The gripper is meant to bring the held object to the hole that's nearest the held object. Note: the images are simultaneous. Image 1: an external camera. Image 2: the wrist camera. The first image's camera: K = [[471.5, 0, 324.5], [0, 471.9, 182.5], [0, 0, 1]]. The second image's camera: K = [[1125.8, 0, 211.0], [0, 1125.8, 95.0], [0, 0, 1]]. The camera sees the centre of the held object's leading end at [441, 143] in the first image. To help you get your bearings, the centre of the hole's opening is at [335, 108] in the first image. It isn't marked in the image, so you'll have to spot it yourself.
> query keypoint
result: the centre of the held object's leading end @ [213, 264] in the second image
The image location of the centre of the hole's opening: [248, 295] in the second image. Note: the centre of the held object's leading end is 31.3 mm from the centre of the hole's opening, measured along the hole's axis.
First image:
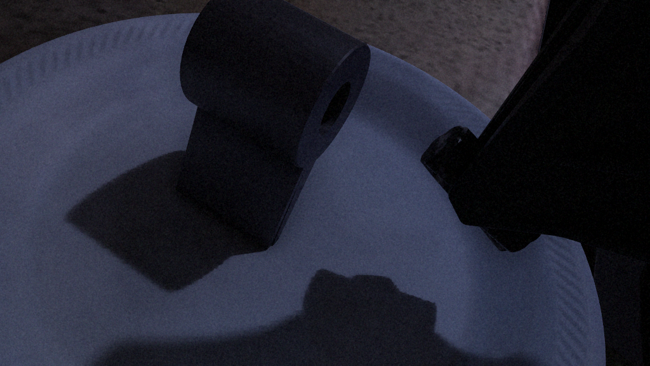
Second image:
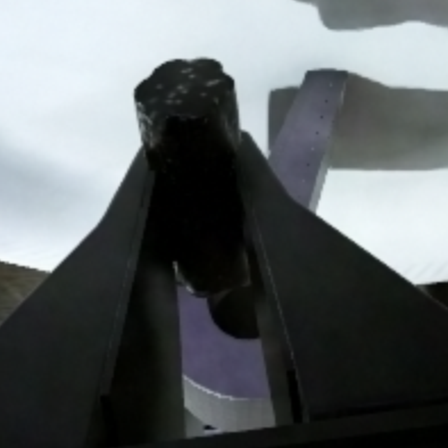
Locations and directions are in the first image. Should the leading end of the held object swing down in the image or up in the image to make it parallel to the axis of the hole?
Down

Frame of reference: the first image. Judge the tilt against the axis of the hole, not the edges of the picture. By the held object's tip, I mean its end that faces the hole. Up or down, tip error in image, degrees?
Up 18°

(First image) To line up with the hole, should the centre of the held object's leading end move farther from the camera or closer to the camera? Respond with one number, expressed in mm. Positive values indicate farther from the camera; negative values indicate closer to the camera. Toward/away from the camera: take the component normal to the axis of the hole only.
-2.8

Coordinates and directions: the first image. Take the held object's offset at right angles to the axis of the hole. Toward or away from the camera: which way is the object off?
Away from the camera

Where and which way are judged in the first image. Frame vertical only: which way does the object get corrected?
Toward the bottom

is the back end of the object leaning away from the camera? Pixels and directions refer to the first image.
yes

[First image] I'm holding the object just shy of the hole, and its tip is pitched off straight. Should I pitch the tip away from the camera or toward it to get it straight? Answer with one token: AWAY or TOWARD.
AWAY
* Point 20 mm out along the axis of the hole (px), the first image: [394, 142]
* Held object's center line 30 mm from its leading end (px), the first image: [505, 216]
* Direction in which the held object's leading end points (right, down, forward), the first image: [-0.68, -0.70, -0.22]
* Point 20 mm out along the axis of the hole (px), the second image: [248, 265]
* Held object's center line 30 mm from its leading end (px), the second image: [190, 126]
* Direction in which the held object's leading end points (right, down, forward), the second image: [0.12, 0.79, 0.60]
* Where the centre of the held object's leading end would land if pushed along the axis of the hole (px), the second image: [218, 312]
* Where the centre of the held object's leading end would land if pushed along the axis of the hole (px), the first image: [347, 91]
